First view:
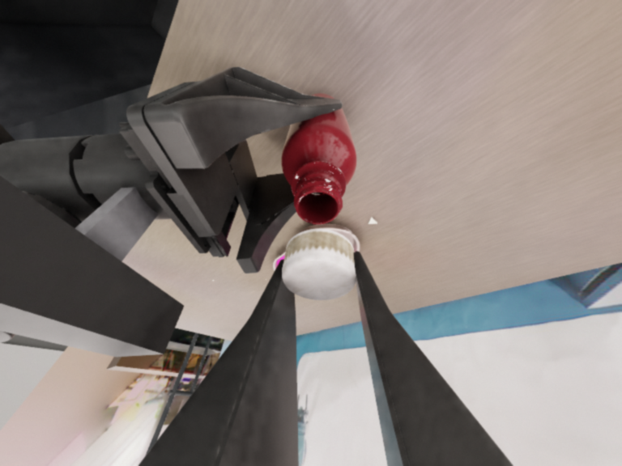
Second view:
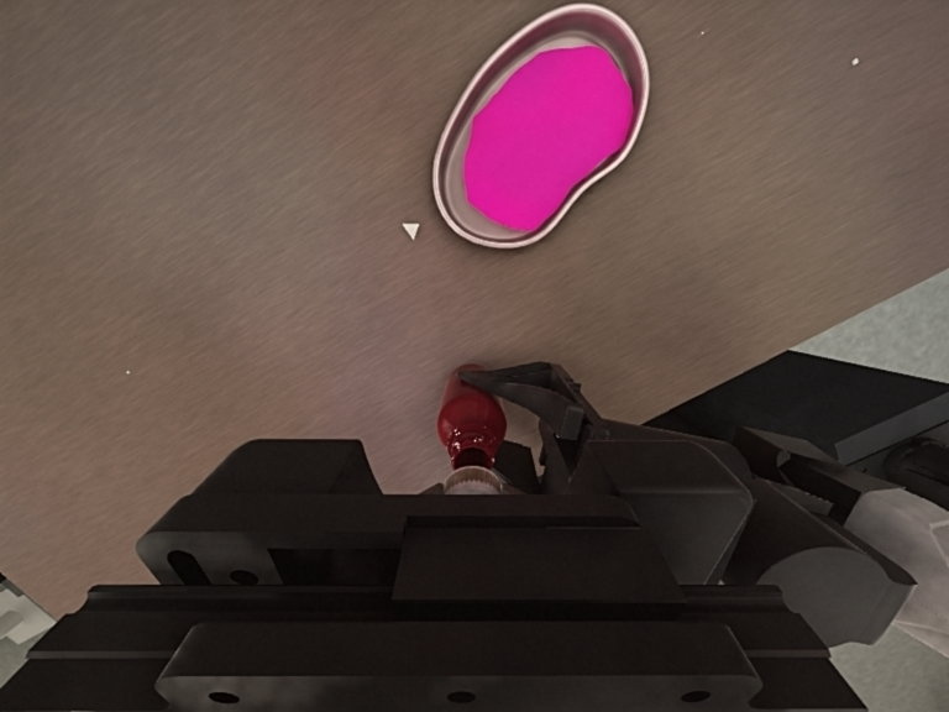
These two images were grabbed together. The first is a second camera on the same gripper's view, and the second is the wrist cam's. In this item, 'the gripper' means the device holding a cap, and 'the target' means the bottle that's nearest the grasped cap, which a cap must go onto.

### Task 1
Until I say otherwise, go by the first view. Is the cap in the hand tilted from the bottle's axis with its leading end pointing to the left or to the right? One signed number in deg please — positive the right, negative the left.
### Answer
2

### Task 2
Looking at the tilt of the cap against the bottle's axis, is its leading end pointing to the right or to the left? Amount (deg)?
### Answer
right, 2°

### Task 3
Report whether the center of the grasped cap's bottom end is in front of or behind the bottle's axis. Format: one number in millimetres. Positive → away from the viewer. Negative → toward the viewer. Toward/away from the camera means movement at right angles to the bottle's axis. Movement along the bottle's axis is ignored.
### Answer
2.5

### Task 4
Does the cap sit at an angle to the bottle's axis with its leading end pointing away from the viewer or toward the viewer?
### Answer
away
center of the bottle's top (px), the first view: (317, 209)
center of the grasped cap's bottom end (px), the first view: (319, 253)
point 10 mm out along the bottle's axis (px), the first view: (317, 221)
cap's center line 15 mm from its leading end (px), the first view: (318, 282)
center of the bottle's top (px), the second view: (472, 463)
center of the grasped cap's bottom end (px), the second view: (471, 489)
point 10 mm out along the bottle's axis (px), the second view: (472, 473)
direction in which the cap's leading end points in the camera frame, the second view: [-0.02, -0.32, 0.95]
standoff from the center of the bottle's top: 27.9 mm
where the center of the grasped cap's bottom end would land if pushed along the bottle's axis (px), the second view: (471, 459)
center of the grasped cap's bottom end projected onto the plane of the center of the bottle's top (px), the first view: (319, 212)

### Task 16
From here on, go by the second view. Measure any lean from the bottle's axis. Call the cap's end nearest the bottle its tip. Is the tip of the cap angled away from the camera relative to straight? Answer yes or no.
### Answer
no

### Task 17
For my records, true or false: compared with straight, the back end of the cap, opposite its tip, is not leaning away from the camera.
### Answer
False
